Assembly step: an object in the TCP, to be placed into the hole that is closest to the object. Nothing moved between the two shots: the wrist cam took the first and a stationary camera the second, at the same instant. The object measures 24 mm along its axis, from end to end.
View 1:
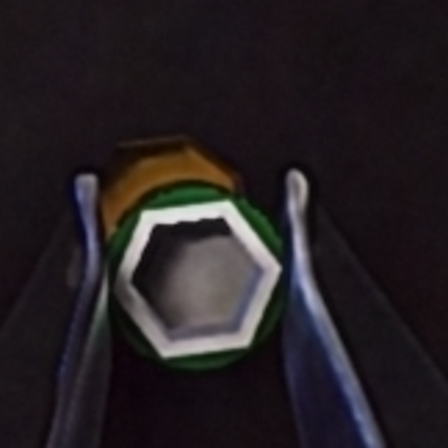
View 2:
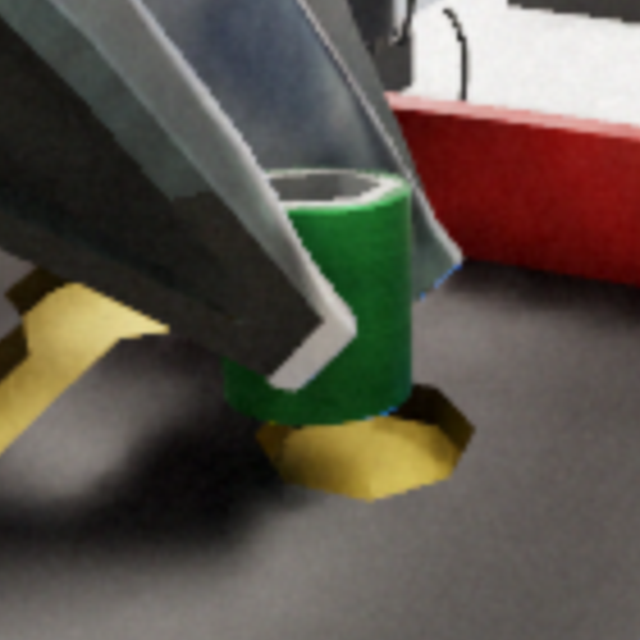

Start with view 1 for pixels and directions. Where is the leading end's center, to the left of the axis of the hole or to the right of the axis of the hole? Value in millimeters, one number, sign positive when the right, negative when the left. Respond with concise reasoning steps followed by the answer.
Leading end at [188, 258], hole at [165, 222]
Gap along the axis ≈ 5.7 mm
Pushed straight in, it lands at [180, 258]
Its miss has a component of 14.7 px to the right
Scale that way ≈ 6.89 px/mm
Offset = 14.7 / 6.89 = 2.1 mm
Answer: 2.1
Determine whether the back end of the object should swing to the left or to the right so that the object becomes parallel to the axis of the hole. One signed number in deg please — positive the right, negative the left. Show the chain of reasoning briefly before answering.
Leading end at [188, 258]
20 mm back along its center line: [194, 275]
If it were straight, that would be at [222, 260]
The difference has a component of 26.9 px to the left
At about 8.14 px/mm, that's 26.9 / 8.14 = 3.3 mm
Its back end leans asin(3.3 / 20) = 9° that way, so its leading end points to the right
Answer: 9
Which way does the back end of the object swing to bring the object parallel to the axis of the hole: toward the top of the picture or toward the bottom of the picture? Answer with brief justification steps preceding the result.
Leading end at [188, 258]
20 mm back along its center line: [194, 275]
If it were straight, that would be at [222, 260]
The difference has a component of 15.3 px toward the bottom of the picture
At about 8.24 px/mm, that's 15.3 / 8.24 = 1.9 mm
Its back end leans asin(1.9 / 20) = 5° that way, so its leading end points toward the top of the picture
Answer: Up
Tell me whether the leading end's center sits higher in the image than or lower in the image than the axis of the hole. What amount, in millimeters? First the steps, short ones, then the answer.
Leading end at [188, 258], hole at [165, 222]
Gap along the axis ≈ 5.7 mm
Pushed straight in, it lands at [180, 258]
Its miss has a component of 35.2 px toward the bottom of the picture
Scale that way ≈ 6.94 px/mm
Offset = 35.2 / 6.94 = 5.1 mm
Answer: Lower, 5.1 mm
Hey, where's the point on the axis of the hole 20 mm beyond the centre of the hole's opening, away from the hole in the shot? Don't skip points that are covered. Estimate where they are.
[195, 219]
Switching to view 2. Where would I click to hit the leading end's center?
[317, 389]
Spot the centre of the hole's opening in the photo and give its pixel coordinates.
[365, 432]
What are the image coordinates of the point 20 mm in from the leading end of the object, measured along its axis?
[312, 222]
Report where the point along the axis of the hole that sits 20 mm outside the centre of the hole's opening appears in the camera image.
[362, 282]
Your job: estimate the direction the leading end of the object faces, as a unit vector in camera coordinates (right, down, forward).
[0.00, 0.92, 0.40]
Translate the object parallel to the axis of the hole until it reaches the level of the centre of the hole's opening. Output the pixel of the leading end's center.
[320, 429]
